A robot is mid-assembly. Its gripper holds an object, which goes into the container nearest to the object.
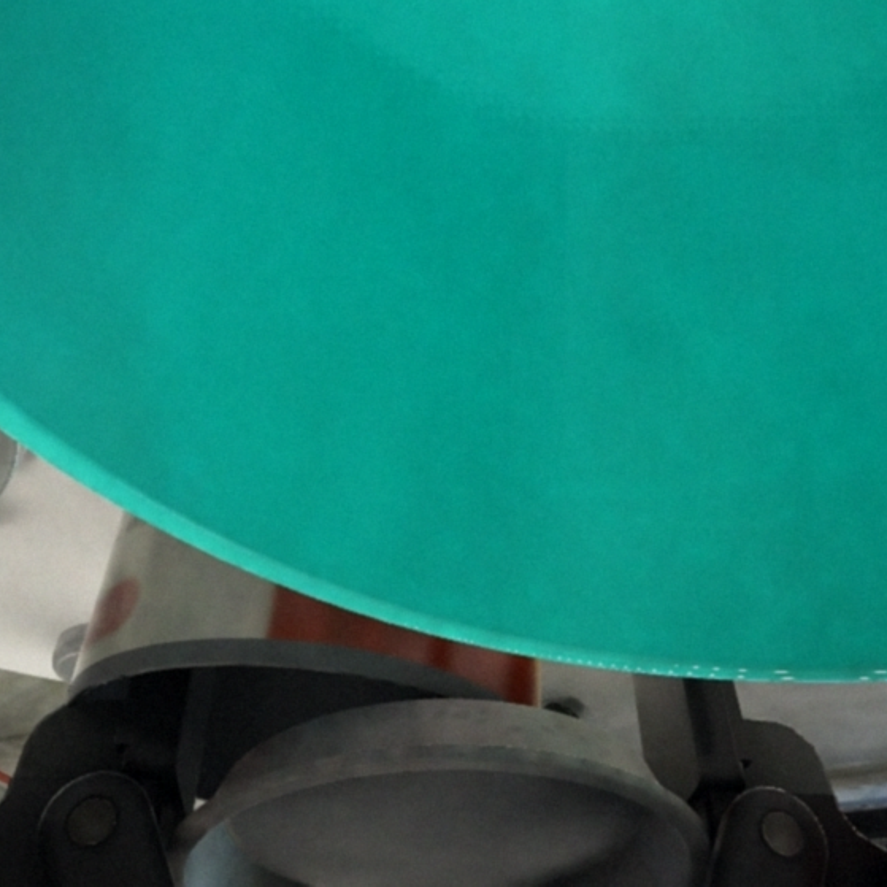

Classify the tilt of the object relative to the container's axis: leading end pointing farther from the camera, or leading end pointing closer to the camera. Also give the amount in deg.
farther, 10°

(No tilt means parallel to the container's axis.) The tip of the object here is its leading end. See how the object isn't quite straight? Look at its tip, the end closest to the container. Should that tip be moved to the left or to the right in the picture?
Right

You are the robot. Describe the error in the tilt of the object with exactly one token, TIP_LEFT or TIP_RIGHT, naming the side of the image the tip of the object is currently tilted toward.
TIP_LEFT

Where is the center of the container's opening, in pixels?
(304, 756)

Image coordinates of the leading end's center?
(438, 810)

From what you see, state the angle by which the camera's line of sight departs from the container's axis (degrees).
73°

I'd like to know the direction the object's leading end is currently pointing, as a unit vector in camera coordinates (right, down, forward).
[-0.03, -0.66, 0.75]

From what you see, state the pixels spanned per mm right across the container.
7.5

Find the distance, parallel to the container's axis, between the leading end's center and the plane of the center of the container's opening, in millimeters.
5.8 mm

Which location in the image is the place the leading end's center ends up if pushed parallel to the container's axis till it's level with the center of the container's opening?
(441, 764)

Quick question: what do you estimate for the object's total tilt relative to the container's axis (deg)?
10°
